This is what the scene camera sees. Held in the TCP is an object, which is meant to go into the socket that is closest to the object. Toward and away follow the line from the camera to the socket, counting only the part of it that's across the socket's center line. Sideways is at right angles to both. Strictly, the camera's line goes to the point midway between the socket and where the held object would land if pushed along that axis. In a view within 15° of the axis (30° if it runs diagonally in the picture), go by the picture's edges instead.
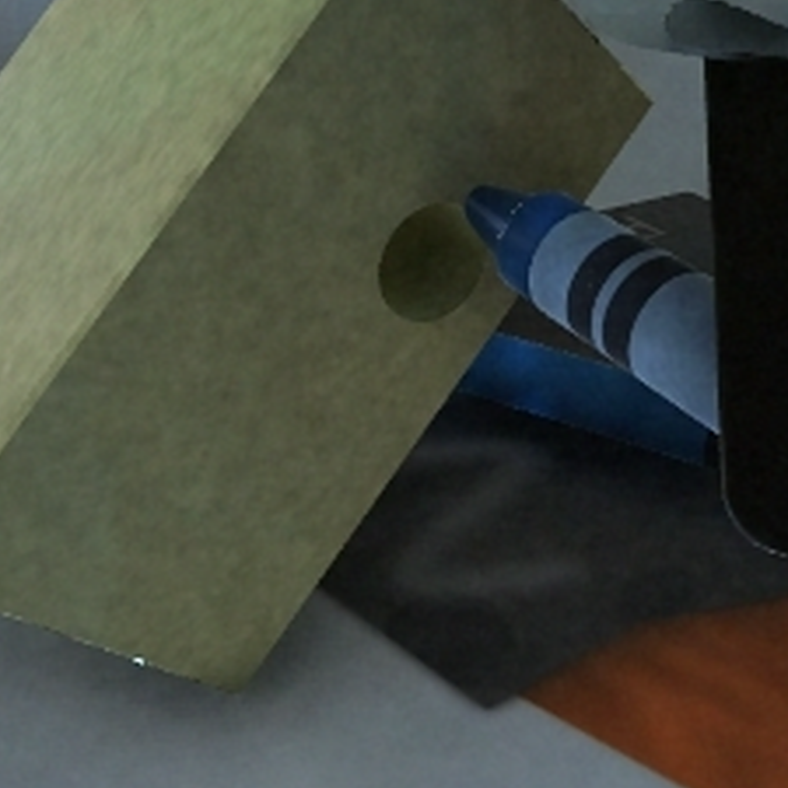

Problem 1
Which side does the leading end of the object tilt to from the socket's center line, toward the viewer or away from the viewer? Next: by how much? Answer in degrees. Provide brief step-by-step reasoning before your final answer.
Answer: Leading end at (475,199)
20 mm back along its center line: (639,305)
If it were straight, that would be at (640,290)
The difference has a component of 7.4 px away from the viewer
At about 10.04 px/mm, that's 7.4 / 10.04 = 0.7 mm
Its tail end leans asin(0.7 / 20) = 2° that way, so its leading end points toward the viewer
Answer: 2° toward

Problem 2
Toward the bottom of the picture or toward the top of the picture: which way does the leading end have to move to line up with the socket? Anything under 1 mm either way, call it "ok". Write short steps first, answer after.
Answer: Leading end at (475,199), socket at (433,263)
Gap along the axis ≈ 1.5 mm
Pushed straight in, it lands at (464,193)
Its miss has a component of 75.1 px toward the top of the picture
Scale that way ≈ 12.66 px/mm
Offset = 75.1 / 12.66 = 5.9 mm
Answer: down

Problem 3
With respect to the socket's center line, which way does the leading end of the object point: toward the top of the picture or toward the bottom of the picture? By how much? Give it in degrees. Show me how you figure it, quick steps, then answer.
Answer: Leading end at (475,199)
20 mm back along its center line: (639,305)
If it were straight, that would be at (640,290)
The difference has a component of 13.5 px toward the bottom of the picture
At about 14.79 px/mm, that's 13.5 / 14.79 = 0.9 mm
Its tail end leans asin(0.9 / 20) = 3° that way, so its leading end points toward the top of the picture
Answer: 3° up

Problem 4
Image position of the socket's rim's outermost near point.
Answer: (389,238)

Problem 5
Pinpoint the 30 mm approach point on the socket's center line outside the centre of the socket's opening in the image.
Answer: (687,423)

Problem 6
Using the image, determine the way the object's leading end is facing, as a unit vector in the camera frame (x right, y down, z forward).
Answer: [-0.60, -0.41, 0.69]

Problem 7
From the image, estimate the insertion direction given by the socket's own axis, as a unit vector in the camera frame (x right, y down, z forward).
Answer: [-0.60, -0.36, 0.72]

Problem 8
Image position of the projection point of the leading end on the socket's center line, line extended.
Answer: (444,269)
